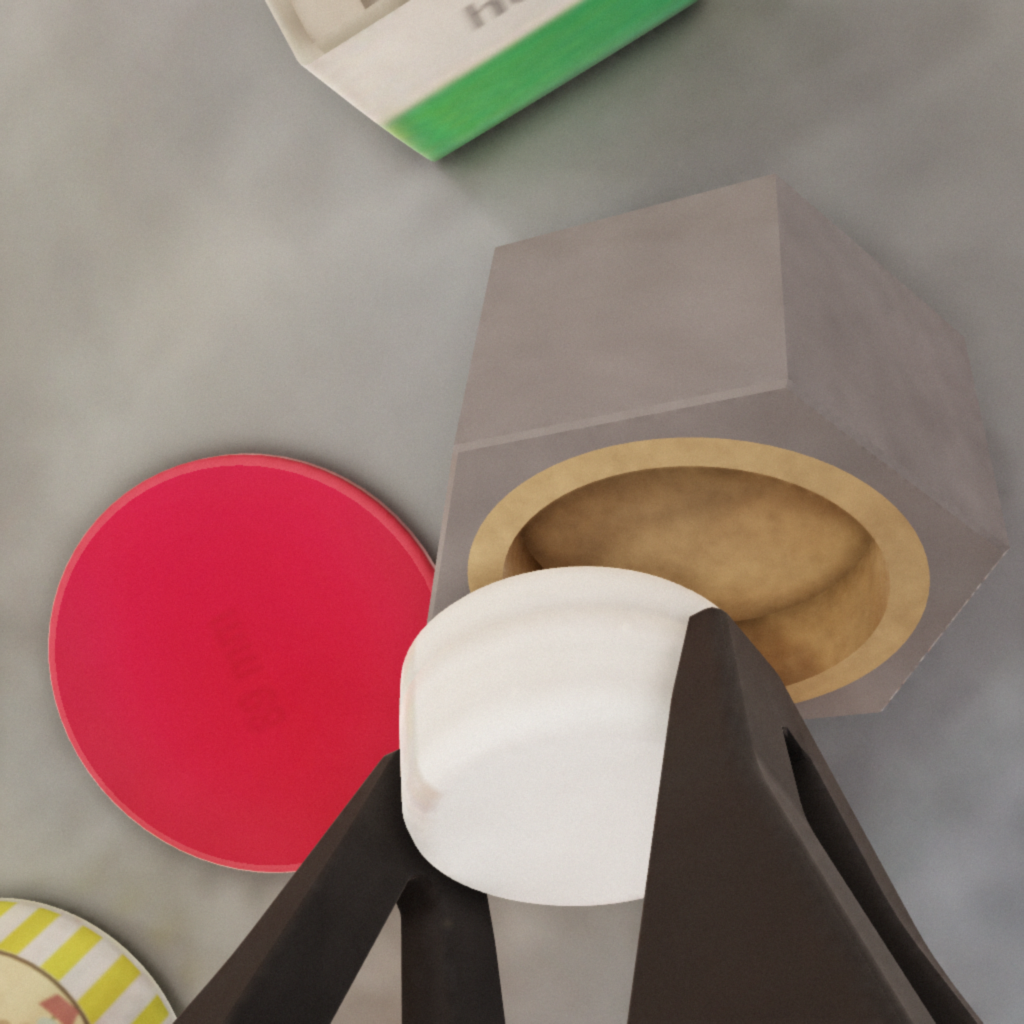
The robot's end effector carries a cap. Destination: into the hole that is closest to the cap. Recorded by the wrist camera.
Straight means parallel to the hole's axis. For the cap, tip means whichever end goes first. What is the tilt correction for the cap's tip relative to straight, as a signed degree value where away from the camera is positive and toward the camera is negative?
-4.9°

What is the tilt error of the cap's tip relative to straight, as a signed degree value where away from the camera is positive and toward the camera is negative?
+4.9°

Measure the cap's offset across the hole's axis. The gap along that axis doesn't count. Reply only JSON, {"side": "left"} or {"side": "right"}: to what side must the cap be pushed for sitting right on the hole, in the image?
{"side": "right"}

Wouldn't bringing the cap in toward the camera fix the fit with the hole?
Yes

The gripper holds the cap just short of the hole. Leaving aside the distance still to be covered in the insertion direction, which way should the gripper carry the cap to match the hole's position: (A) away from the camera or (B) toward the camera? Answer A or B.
B

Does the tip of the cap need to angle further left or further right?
Further right

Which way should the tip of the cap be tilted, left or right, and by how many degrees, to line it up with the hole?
Right, 7.8 degrees

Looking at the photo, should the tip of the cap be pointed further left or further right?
It should be pointed further right.
